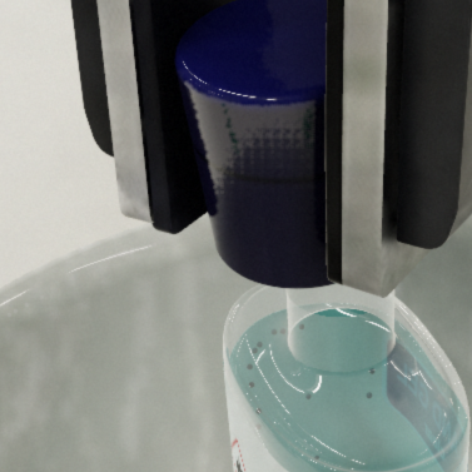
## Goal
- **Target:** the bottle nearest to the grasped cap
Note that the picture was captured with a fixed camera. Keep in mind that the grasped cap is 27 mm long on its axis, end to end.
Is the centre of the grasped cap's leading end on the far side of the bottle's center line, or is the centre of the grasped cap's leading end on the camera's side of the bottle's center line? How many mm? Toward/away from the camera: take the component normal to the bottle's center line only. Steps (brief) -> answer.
Bottom at [308, 228], bottle at [340, 339]
Gap along the axis ≈ 22.5 mm
Pushed straight on, it lands at [314, 367]
Its miss has a component of 27.9 px towards the camera
Scale that way ≈ 4.34 px/mm
Offset = 27.9 / 4.34 = 6.4 mm
Answer: 6.4 mm to the camera's side
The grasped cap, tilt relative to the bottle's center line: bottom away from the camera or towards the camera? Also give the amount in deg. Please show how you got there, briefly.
Bottom at [308, 228]
20 mm back along its center line: [290, 89]
If it were straight, that would be at [302, 79]
The difference has a component of 8.3 px towards the camera
At about 3.68 px/mm, that's 8.3 / 3.68 = 2.3 mm
Its tail end leans asin(2.3 / 20) = 7° that way, so its bottom points away from the camera
Answer: 7 degrees away
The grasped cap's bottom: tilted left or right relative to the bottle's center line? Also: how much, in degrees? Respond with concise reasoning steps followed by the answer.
Bottom at [308, 228]
20 mm back along its center line: [290, 89]
If it were straight, that would be at [302, 79]
The difference has a component of 12.0 px left
At about 8.71 px/mm, that's 12.0 / 8.71 = 1.4 mm
Its tail end leans asin(1.4 / 20) = 4° that way, so its bottom points right
Answer: 4 degrees right
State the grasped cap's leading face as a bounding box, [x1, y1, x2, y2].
[215, 172, 403, 290]
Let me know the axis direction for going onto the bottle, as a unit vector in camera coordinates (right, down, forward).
[0.01, 0.80, 0.60]
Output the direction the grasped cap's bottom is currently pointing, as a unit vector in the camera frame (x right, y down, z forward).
[0.07, 0.72, 0.69]
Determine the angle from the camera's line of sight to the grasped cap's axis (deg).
52
